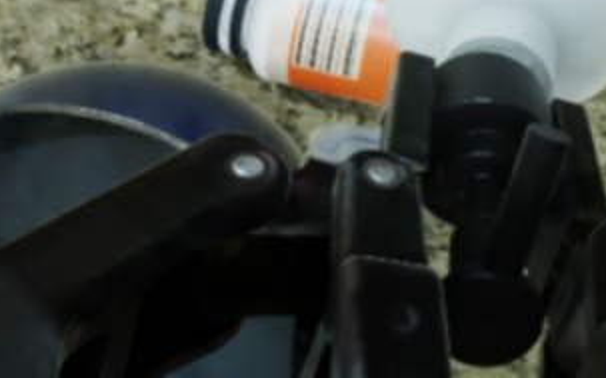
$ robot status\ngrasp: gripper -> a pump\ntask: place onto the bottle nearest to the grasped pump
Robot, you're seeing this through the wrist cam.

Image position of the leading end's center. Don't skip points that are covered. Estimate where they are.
[481, 112]

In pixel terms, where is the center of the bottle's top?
[495, 84]

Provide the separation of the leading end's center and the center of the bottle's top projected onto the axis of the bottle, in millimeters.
9.0 mm

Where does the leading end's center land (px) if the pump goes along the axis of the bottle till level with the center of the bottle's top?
[487, 85]

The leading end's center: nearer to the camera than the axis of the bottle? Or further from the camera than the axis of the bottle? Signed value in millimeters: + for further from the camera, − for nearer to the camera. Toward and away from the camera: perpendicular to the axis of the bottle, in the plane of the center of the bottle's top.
0.7

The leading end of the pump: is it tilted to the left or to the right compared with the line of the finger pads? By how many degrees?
0°

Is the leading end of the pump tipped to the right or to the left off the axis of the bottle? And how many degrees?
left, 7°

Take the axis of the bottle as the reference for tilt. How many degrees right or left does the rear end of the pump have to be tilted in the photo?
7° left.

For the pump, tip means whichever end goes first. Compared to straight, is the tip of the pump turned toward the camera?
No

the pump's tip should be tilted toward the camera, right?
yes
